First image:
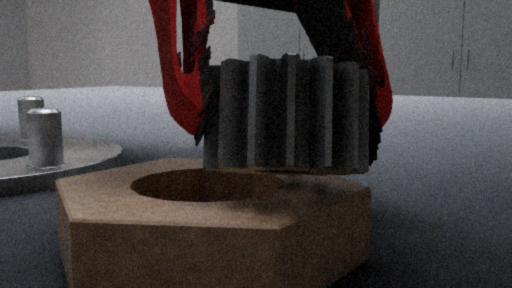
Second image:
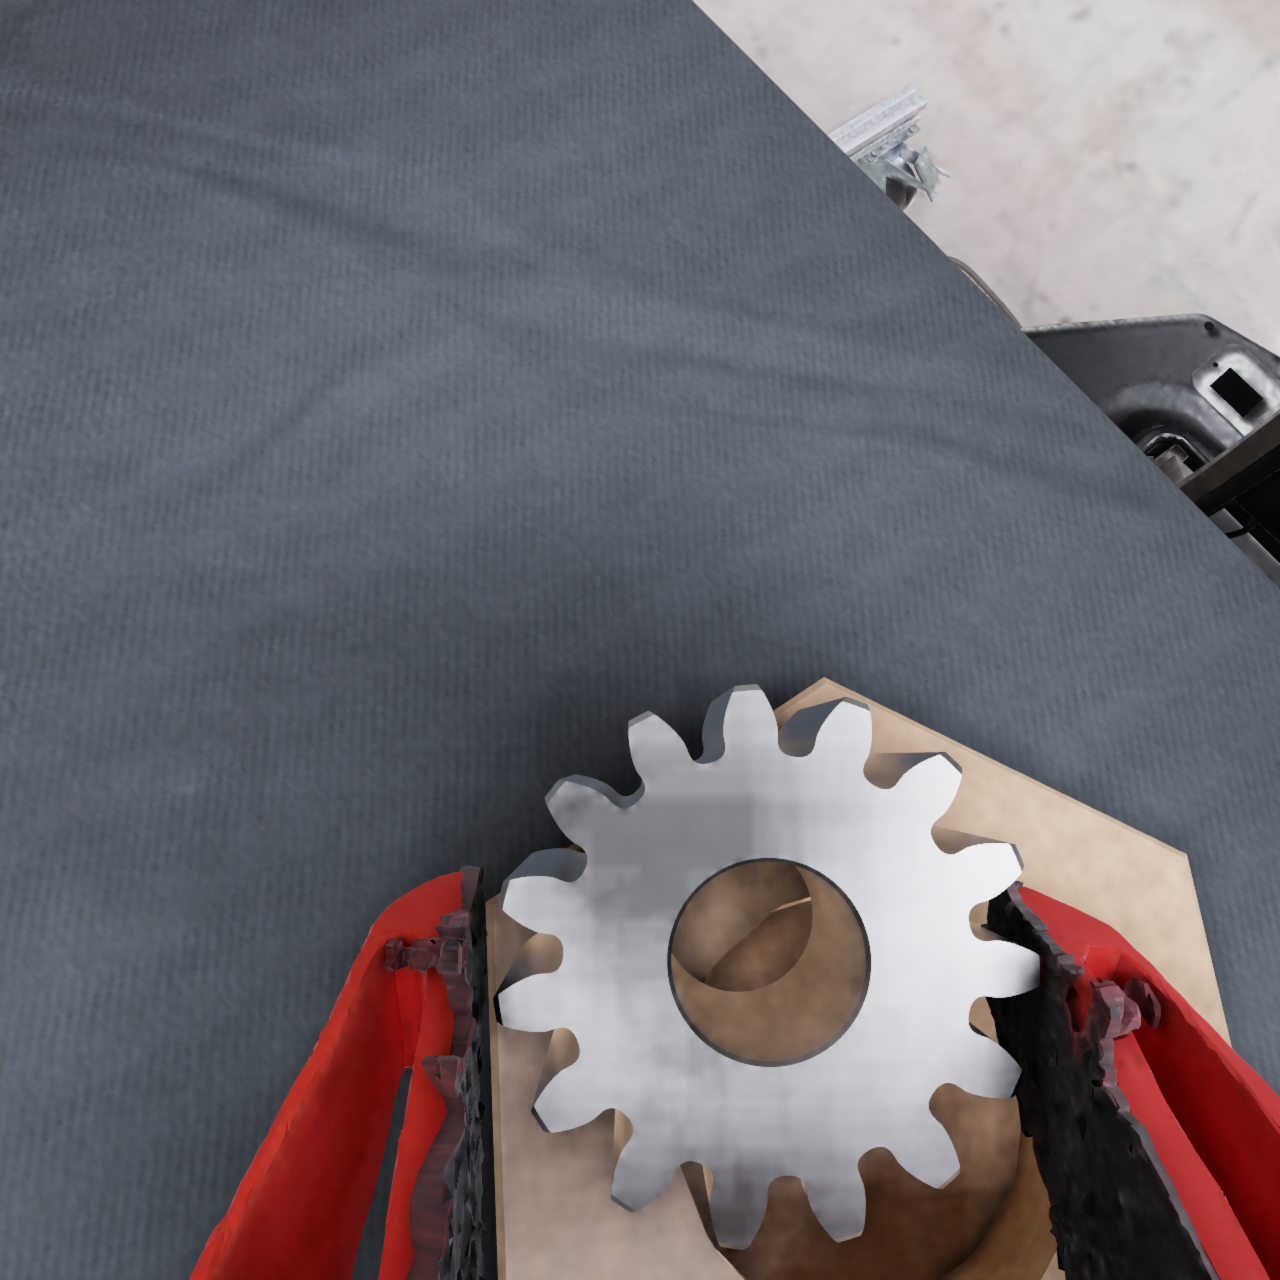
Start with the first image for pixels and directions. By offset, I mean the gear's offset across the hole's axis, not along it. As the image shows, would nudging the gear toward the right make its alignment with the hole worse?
Yes
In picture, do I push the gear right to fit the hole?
No
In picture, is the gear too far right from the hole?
Yes
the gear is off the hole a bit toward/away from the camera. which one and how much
toward, 12.2 mm
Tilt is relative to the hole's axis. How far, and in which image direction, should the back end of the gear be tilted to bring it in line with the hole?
1.6° to the left
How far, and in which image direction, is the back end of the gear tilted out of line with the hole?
1.6° to the right
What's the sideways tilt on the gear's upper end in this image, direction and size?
Right, 1.6°
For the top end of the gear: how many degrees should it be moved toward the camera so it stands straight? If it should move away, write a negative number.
+14.2°
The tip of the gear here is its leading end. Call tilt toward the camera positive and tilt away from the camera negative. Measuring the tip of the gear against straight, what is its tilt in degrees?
+14.2°
